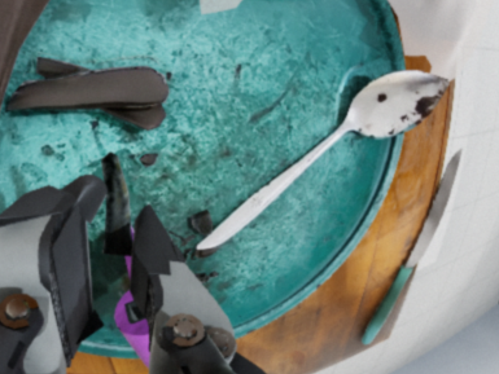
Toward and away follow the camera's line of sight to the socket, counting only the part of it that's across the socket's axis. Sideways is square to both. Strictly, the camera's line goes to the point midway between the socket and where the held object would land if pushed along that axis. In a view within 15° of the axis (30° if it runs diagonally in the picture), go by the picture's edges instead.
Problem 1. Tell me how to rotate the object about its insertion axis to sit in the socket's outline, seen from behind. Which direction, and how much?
Counterclockwise, 16 degrees
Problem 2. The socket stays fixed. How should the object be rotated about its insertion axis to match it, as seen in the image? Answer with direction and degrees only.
counterclockwise 16 degrees
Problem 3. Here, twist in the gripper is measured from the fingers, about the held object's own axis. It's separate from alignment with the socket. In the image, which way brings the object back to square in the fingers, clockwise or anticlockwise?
anticlockwise
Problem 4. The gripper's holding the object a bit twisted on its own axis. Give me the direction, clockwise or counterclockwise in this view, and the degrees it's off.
Clockwise, 6°
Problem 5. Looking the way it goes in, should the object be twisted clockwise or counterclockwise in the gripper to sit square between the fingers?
It should be twisted counterclockwise in the gripper.
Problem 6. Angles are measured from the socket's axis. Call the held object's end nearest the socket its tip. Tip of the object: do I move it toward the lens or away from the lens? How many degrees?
Toward the lens, 11°
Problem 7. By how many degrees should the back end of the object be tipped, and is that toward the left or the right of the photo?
18°, toward the left.
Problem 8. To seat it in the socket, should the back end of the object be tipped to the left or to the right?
left
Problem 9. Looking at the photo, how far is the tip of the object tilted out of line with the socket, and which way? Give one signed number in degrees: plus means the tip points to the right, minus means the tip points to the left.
-18°
